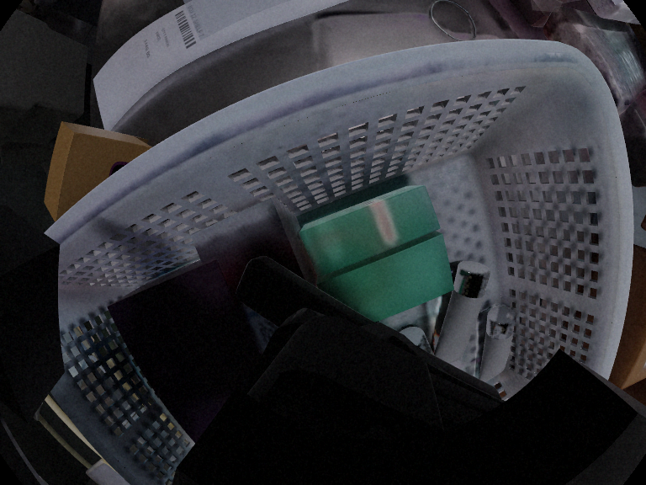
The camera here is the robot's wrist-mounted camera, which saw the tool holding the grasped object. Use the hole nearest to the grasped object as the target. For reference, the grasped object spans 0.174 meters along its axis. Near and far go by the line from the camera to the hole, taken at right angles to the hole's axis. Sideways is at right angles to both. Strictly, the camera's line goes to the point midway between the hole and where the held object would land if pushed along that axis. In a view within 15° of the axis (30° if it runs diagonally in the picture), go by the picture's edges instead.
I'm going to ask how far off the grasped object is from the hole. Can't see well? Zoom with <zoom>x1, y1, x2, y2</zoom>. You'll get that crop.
<zoom>50, 100, 340, 390</zoom>
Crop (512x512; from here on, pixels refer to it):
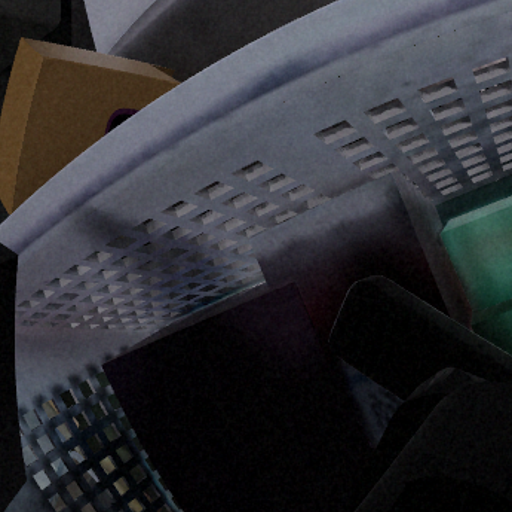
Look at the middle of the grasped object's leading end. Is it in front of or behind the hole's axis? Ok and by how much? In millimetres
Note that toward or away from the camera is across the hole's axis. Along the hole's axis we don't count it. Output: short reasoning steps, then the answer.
Leading end at (347, 308), hole at (123, 144)
Gap along the axis ≈ 118.8 mm
Pushed straight in, it lands at (121, 137)
Its miss has a component of 6.0 px toward the viewer
Scale that way ≈ 1.89 px/mm
Offset = 6.0 / 1.89 = 3.2 mm
=> in front, 3.2 mm
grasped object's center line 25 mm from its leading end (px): (425, 359)
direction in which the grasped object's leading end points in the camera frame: [-0.86, -0.49, 0.16]
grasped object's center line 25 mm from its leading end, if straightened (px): (425, 359)
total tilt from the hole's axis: 0 deg
